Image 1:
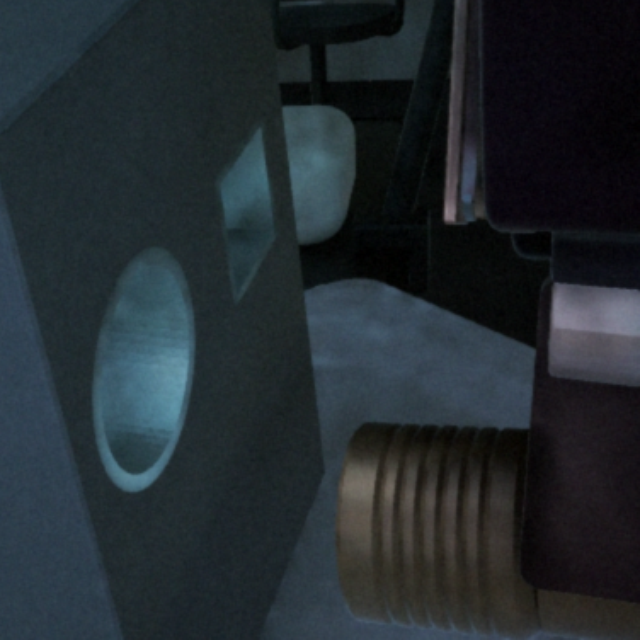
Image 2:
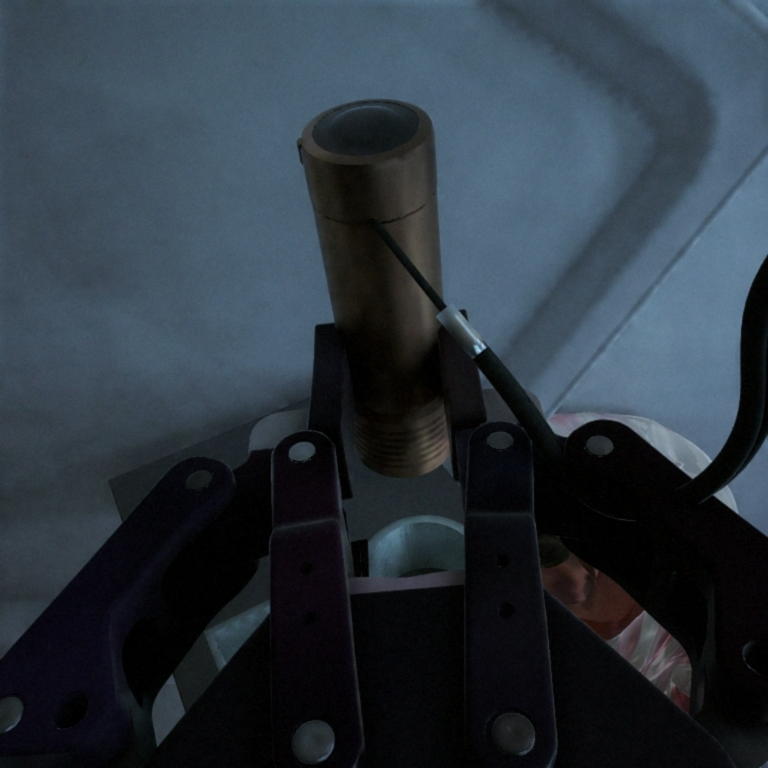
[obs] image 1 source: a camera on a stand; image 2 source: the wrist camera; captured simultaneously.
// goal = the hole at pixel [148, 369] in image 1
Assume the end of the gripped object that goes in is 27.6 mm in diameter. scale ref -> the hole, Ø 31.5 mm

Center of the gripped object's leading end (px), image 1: (361, 520)
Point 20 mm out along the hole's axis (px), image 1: (276, 384)
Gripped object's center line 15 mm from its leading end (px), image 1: (472, 529)
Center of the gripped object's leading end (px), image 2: (404, 438)
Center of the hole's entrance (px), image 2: (423, 566)
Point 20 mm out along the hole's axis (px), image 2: (417, 521)
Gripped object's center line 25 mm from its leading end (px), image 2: (396, 374)
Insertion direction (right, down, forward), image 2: [0.10, 0.75, 0.65]
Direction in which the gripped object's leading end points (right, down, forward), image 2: [0.10, 0.69, 0.72]
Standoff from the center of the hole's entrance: 32.5 mm
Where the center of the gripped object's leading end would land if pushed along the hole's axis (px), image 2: (414, 515)
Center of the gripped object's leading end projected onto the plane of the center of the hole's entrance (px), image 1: (151, 485)

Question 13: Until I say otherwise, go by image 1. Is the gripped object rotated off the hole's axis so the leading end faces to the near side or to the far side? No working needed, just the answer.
Far side

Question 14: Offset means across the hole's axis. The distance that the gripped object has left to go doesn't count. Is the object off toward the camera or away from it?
away

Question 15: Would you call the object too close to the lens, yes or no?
No

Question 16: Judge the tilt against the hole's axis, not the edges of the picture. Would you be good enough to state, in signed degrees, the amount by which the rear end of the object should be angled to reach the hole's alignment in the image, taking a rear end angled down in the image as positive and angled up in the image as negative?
+5°
